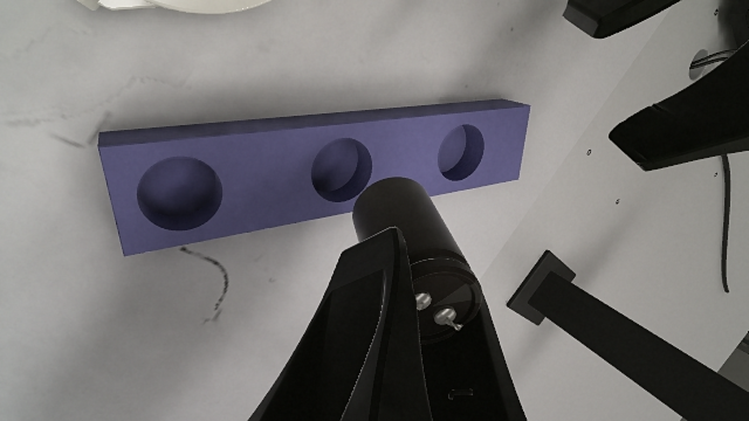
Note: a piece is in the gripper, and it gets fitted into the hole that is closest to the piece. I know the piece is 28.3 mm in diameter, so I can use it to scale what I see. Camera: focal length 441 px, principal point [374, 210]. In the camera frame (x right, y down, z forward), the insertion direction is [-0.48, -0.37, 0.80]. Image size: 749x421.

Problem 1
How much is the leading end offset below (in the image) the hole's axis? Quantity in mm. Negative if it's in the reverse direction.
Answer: -5.9

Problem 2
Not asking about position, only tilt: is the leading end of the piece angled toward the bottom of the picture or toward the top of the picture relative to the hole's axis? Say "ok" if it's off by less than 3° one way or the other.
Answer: Up

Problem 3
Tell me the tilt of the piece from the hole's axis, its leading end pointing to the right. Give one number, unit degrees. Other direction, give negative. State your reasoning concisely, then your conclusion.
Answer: Leading end at [390, 209]
50 mm back along its center line: [434, 312]
If it were straight, that would be at [486, 278]
The difference has a component of 46.0 px to the left
At about 3.19 px/mm, that's 46.0 / 3.19 = 14.4 mm
Its rear end leans asin(14.4 / 50) = 17° that way, so its leading end points to the right
=> +17
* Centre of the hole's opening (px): [342, 170]
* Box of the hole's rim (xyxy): [311, 137, 372, 202]
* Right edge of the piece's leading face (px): [428, 208]
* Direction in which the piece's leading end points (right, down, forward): [-0.20, -0.54, 0.82]
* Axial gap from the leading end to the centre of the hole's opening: 61.4 mm
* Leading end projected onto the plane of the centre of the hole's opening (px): [324, 162]
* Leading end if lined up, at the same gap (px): [412, 219]
